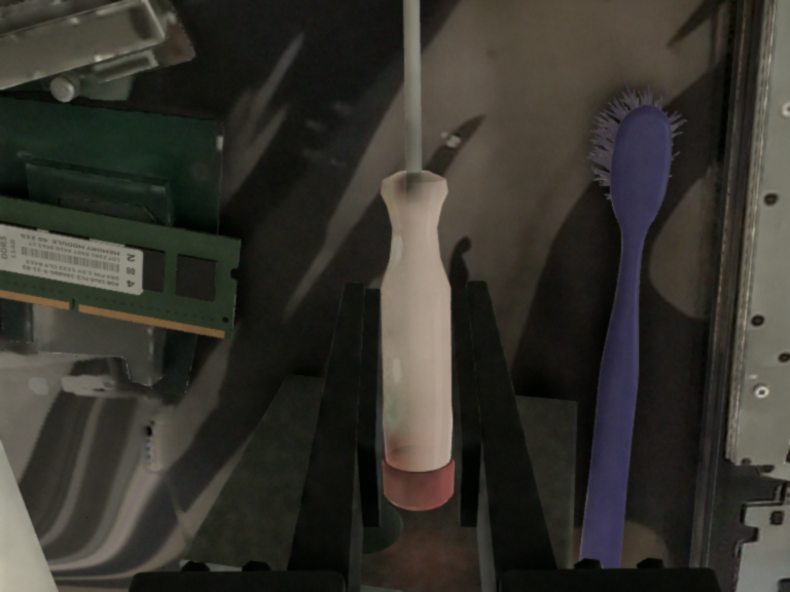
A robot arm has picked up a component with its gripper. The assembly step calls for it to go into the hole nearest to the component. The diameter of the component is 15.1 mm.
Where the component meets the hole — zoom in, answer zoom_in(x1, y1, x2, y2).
zoom_in(170, 202, 560, 592)
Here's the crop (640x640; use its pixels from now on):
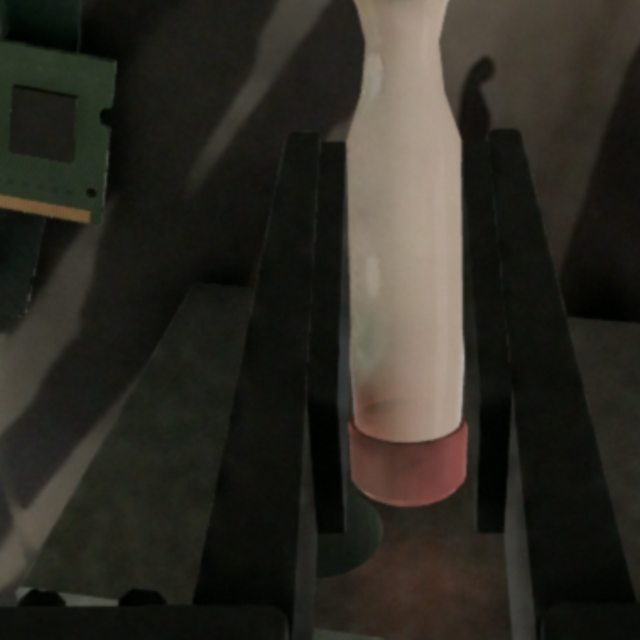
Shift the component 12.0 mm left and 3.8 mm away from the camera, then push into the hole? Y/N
No. Swing the component's rear end 14.7° toward the camera, pivoting on its leading end. Then make that move, and guide it straight in.
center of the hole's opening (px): (319, 531)
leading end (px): (408, 484)
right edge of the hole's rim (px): (383, 528)
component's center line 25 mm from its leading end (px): (405, 300)
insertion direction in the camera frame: [0.03, 0.88, 0.47]
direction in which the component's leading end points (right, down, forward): [0.02, 0.97, 0.23]
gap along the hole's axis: 10.8 mm
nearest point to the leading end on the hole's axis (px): (315, 469)
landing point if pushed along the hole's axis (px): (409, 547)
